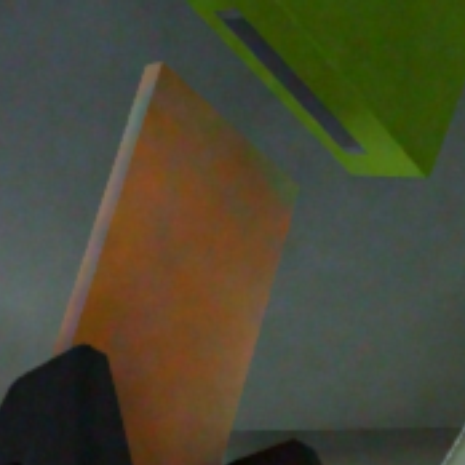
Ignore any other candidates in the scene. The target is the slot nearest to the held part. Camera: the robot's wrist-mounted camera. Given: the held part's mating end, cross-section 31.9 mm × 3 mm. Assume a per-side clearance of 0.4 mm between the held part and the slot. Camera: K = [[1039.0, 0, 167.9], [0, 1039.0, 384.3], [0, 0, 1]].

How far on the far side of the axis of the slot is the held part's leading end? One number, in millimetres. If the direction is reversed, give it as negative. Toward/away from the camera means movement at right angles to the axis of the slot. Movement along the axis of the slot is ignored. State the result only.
-2.3

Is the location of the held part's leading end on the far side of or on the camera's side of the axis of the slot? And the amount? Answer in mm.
2.3 mm to the camera's side

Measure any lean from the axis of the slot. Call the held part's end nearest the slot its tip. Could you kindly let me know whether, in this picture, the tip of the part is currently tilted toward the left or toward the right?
The tip is tilted toward the left.

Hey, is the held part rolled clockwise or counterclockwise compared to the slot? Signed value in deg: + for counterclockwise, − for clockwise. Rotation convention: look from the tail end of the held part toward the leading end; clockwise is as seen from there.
3

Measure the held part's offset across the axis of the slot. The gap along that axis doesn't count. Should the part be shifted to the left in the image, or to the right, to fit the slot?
It should be shifted to the right.

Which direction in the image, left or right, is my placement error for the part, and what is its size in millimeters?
Left, 6.7 mm

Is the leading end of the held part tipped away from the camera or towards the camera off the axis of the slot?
Away

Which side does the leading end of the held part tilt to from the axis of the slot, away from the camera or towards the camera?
Away
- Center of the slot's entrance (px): [296, 88]
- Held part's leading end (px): [228, 129]
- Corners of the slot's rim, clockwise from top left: [221, 19], [243, 17], [362, 148], [341, 147]
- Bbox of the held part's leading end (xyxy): [146, 61, 300, 187]
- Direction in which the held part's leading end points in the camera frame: [0.28, -0.93, 0.24]
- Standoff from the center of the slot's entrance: 10.6 mm
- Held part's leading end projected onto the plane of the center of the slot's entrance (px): [256, 62]
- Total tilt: 8 deg
